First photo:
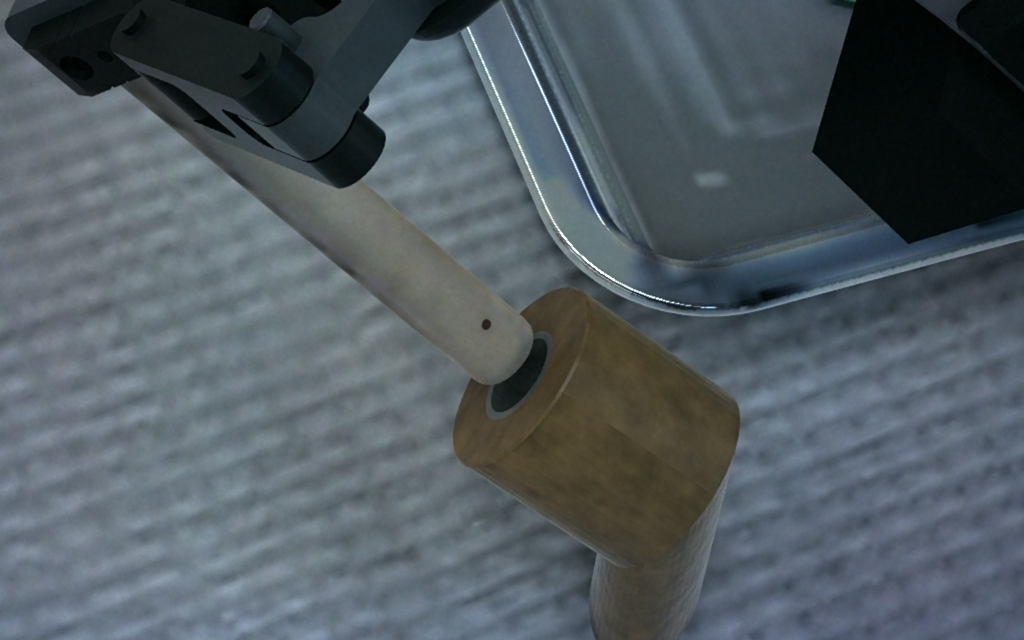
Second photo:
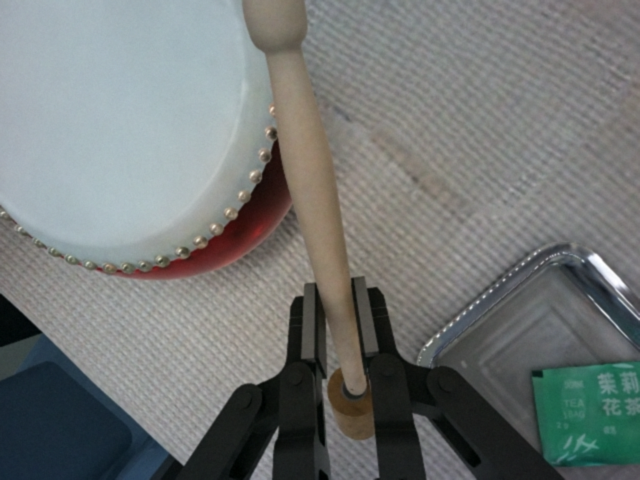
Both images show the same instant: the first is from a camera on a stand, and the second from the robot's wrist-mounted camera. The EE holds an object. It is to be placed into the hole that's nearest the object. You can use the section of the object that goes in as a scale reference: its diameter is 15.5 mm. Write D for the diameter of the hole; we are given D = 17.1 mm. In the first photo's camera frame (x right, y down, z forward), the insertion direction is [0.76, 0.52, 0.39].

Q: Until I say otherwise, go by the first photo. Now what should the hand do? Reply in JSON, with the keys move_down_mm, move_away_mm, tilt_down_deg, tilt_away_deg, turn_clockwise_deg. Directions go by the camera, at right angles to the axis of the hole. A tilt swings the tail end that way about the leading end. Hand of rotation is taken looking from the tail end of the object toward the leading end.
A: {"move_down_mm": 1.8, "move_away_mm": -1.7, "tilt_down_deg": 5, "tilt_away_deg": 7, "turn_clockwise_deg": 0}
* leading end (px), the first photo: (509,357)
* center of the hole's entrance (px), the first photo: (519,375)
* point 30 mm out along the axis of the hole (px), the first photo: (401,295)
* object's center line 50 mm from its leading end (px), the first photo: (335,211)
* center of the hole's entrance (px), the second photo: (353,388)
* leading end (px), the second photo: (356,385)
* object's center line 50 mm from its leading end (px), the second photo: (350,357)
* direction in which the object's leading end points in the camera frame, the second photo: [0.17, 0.71, 0.68]
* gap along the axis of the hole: 0.32 cm
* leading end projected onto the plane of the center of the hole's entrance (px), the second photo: (356,387)
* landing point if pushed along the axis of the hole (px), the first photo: (521,365)
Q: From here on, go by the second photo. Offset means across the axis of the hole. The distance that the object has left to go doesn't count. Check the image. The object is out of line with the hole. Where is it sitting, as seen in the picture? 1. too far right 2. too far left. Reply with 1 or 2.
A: 1
